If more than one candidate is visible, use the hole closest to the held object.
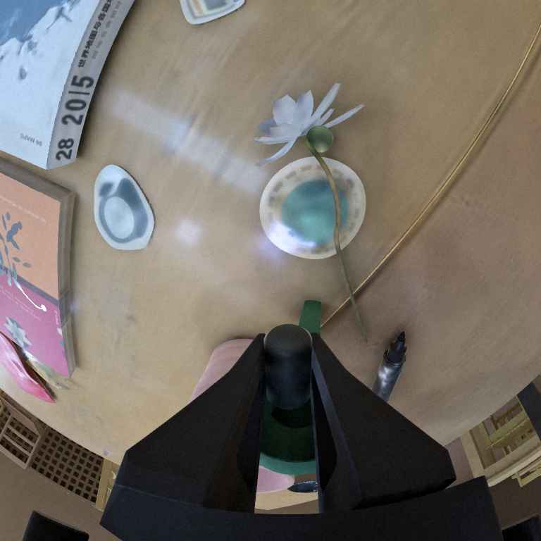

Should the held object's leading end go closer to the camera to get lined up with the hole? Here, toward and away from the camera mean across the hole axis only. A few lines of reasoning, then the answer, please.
Leading end at [288, 392], hole at [296, 404]
Gap along the axis ≈ 4.3 mm
Pushed straight in, it lands at [288, 397]
Its miss has a component of 6.8 px farther from the camera
Scale that way ≈ 1.76 px/mm
Offset = 6.8 / 1.76 = 3.9 mm
Answer: Yes
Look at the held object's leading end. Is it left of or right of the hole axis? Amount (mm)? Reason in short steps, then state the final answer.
Leading end at [288, 392], hole at [296, 404]
Gap along the axis ≈ 4.3 mm
Pushed straight in, it lands at [288, 397]
Its miss has a component of 8.8 px left
Scale that way ≈ 2.17 px/mm
Offset = 8.8 / 2.17 = 4.1 mm
Answer: Left, 4.1 mm
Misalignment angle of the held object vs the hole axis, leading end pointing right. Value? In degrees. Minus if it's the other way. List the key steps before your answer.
Leading end at [288, 392]
30 mm back along its center line: [288, 346]
If it were straight, that would be at [289, 347]
The difference has a component of 1.5 px left
At about 2.64 px/mm, that's 1.5 / 2.64 = 0.6 mm
Its tail end leans asin(0.6 / 30) = 1° that way, so its leading end points right
Answer: +1
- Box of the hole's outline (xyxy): [269, 383, 324, 428]
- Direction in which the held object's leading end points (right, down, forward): [0.05, 0.88, 0.46]
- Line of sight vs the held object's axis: 36°
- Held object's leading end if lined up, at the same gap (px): [297, 399]
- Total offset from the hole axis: 5.6 mm
